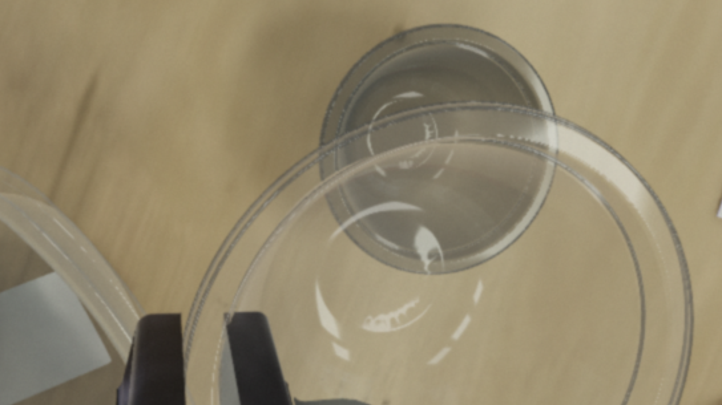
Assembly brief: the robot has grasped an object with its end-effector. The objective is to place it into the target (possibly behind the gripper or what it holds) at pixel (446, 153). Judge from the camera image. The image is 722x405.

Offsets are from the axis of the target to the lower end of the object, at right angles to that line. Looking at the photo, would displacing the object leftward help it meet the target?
No

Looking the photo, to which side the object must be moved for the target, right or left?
Right

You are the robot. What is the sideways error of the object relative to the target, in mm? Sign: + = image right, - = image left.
-47 mm

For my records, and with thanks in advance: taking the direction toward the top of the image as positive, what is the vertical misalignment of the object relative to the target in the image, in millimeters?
-16 mm

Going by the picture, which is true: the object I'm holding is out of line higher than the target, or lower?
lower

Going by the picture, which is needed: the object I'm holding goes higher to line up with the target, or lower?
higher
